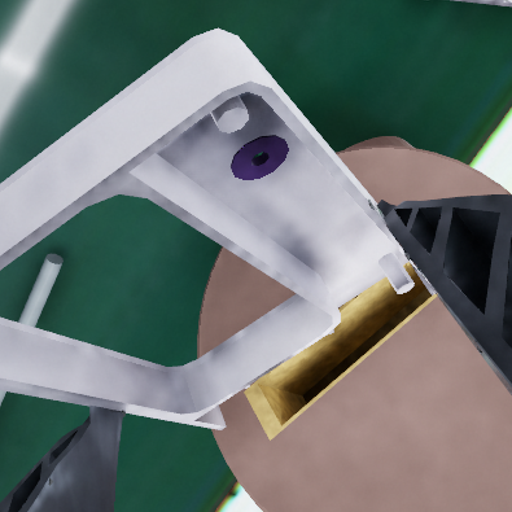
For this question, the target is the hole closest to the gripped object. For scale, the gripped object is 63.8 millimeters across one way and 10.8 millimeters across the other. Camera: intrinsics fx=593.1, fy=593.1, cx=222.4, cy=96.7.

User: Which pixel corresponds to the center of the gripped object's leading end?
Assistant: [318, 340]
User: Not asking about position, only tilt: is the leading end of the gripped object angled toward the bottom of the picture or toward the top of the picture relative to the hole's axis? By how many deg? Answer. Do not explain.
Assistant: 1.3° down
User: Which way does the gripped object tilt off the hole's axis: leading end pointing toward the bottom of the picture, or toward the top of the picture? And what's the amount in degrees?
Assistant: 1.3° down
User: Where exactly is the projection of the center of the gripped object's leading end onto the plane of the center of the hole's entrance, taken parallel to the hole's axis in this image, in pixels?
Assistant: [337, 349]
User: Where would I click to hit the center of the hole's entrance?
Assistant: [362, 323]
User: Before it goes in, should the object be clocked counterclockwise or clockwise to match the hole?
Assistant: counterclockwise
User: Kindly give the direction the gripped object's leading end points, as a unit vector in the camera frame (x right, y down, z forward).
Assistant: [0.49, 0.49, 0.72]
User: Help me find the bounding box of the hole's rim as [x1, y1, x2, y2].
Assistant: [257, 224, 475, 426]
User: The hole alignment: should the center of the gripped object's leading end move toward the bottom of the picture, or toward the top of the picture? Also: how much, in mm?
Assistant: 8.6 mm up
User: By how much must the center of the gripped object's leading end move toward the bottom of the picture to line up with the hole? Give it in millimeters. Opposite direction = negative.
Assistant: -8.6
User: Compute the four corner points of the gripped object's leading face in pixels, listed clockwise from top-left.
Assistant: [206, 387], [415, 250], [443, 288], [221, 430]
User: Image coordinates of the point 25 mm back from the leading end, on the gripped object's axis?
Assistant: [273, 317]
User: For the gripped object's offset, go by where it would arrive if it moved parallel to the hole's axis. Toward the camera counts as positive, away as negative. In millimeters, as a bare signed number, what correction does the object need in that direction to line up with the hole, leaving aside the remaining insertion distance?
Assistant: 3.3
